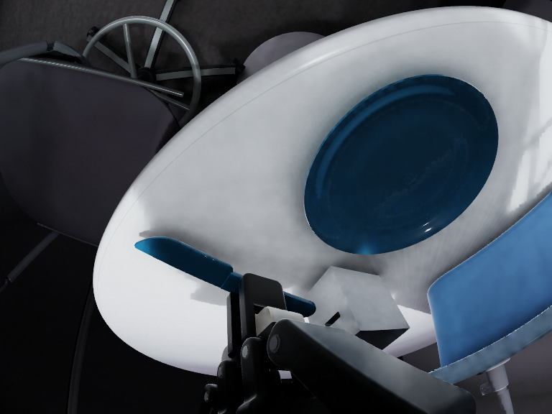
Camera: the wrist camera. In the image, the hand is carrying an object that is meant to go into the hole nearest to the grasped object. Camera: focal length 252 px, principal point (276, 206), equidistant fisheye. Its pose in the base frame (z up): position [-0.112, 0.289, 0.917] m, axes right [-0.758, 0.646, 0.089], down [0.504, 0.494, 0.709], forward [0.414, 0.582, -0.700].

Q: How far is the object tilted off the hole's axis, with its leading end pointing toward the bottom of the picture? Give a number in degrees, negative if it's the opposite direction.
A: 11

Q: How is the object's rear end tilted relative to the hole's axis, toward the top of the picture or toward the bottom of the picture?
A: up

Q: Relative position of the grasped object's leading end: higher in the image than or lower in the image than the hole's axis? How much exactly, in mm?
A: 4.2 mm higher

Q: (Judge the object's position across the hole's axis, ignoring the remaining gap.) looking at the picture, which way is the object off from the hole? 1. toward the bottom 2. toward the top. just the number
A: 2

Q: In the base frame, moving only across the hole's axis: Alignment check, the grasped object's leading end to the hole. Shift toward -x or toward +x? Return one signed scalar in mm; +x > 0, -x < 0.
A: -3.6

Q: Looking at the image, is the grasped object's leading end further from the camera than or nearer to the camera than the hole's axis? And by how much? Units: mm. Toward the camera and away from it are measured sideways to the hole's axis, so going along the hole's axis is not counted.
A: 6.1 mm further

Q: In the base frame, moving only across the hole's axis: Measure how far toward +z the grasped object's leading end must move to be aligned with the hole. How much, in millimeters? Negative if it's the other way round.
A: 6.3

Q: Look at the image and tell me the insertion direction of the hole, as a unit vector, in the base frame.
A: [-0.34, 0.94, 0.00]

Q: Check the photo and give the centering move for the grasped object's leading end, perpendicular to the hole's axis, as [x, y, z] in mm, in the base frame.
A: [-3.6, -1.3, 6.3]

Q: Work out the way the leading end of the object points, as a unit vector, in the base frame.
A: [-0.30, 0.93, 0.19]

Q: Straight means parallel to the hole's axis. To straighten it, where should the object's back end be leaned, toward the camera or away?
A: It should be leaned toward the camera.

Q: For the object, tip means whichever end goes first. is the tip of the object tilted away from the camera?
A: no
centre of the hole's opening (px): (332, 320)
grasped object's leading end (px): (313, 312)
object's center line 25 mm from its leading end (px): (277, 299)
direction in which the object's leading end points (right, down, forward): [0.85, 0.45, 0.28]
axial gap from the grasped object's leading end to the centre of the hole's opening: 9.8 mm
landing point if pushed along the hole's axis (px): (326, 313)
